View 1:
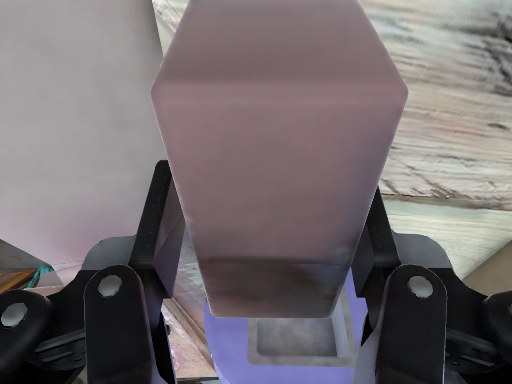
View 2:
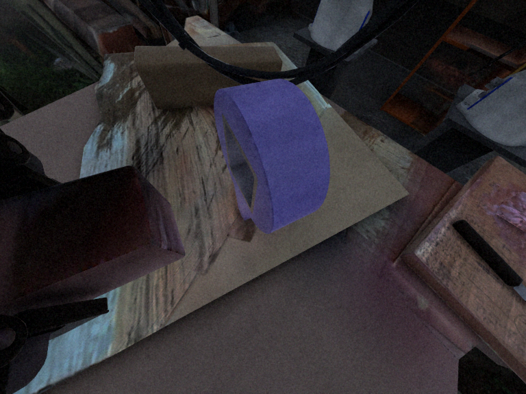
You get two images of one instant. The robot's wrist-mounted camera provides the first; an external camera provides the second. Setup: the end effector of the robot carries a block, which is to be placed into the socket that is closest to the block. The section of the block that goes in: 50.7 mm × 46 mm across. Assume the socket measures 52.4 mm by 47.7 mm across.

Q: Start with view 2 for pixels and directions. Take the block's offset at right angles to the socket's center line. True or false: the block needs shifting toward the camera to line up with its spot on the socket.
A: False
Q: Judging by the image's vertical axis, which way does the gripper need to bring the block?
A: Up
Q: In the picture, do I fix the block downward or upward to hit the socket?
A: Fix it upward in the picture.
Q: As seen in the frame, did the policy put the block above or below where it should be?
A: Below
